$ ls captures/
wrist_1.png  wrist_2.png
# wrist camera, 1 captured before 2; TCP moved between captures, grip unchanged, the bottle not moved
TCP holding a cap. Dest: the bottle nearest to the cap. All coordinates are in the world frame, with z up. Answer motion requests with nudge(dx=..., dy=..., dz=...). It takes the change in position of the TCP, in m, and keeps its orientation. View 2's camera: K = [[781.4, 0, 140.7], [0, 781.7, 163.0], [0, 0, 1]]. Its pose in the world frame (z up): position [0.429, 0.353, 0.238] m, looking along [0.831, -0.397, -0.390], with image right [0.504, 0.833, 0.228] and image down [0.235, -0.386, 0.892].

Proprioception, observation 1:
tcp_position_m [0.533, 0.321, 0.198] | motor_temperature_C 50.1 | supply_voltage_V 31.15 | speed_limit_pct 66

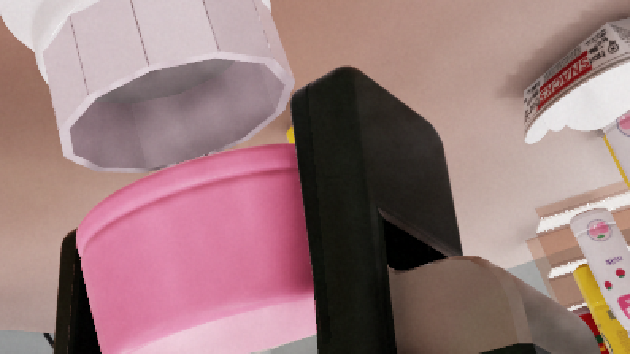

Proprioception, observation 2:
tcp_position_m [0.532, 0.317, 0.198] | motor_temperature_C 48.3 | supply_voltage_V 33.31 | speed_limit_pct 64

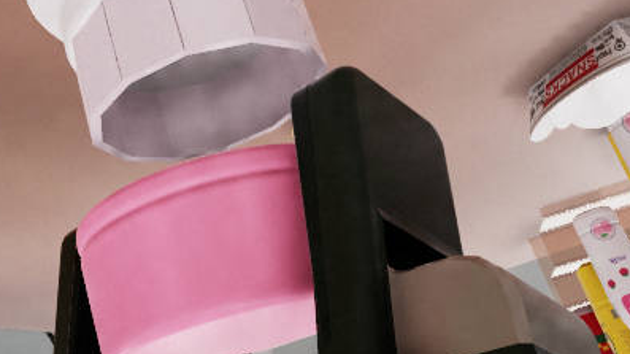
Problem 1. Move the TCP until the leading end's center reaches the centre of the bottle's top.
nudge(dx=-0.006, dy=0.005, dz=-0.011)

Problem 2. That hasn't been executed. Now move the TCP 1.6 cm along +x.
nudge(dx=0.016, dy=0.000, dz=0.000)
